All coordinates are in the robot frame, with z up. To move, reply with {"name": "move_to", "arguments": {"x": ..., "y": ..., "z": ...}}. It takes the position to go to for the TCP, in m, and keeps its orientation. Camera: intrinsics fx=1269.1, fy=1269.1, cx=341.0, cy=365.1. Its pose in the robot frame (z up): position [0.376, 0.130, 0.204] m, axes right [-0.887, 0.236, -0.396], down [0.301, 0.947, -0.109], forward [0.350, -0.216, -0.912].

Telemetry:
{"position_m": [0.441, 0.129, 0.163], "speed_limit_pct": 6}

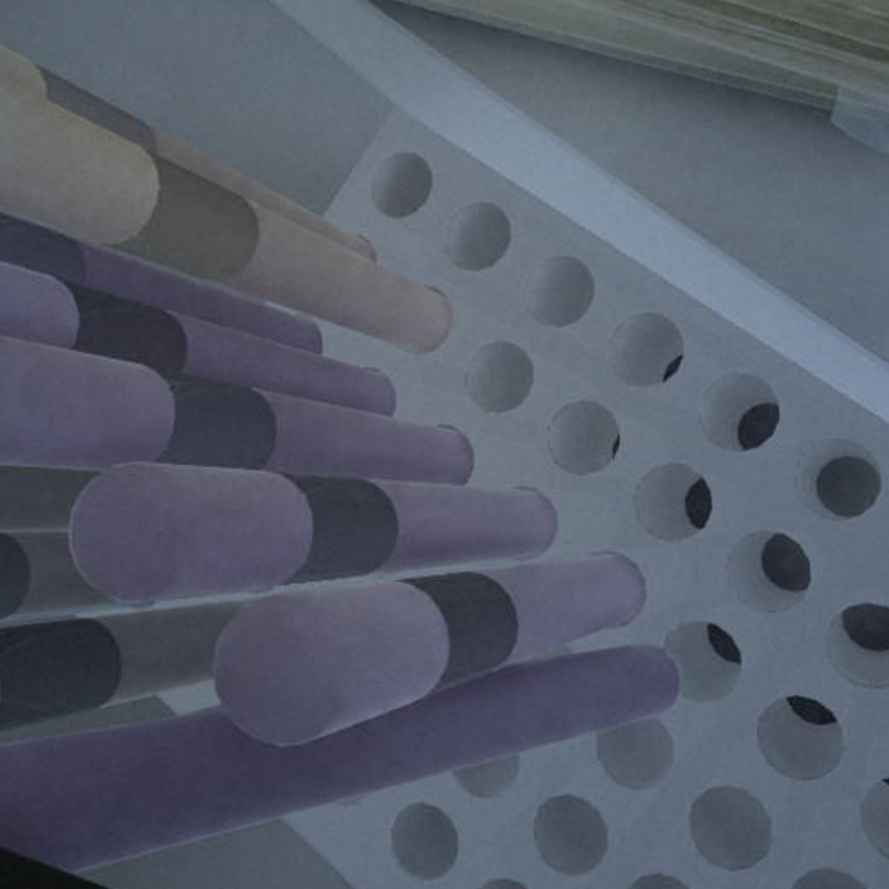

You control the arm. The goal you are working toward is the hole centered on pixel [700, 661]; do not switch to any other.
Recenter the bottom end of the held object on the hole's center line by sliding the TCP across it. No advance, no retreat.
{"name": "move_to", "arguments": {"x": 0.435, "y": 0.129, "z": 0.163}}
